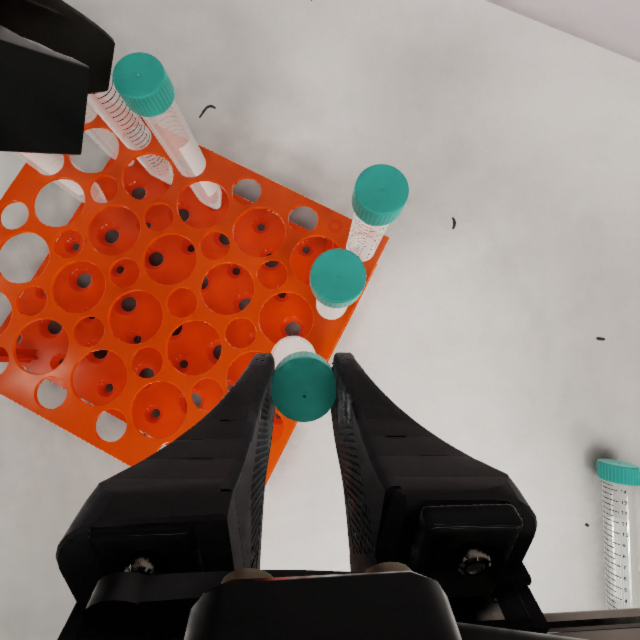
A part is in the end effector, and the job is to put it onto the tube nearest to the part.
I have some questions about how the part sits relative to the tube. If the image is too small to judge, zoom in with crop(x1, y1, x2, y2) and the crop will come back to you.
crop(210, 290, 370, 450)
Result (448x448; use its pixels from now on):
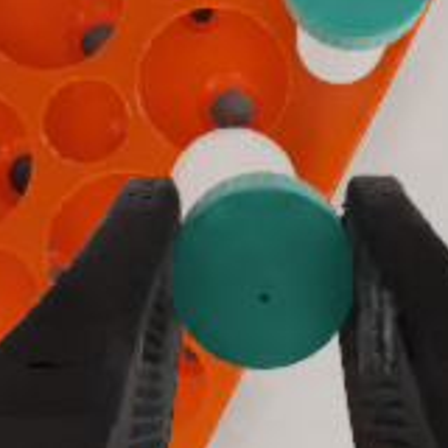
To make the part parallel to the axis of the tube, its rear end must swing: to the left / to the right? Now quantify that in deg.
4° left
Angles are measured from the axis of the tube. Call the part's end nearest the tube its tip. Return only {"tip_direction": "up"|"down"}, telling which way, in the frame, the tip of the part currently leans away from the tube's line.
{"tip_direction": "up"}
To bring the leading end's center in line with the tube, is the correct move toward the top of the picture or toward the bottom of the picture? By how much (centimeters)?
0.8 cm up
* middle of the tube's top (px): (233, 192)
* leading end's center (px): (262, 257)
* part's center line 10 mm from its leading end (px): (263, 279)
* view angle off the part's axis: 14°
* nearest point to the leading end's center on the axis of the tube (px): (230, 191)
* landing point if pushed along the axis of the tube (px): (263, 256)
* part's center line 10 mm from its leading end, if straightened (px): (258, 261)
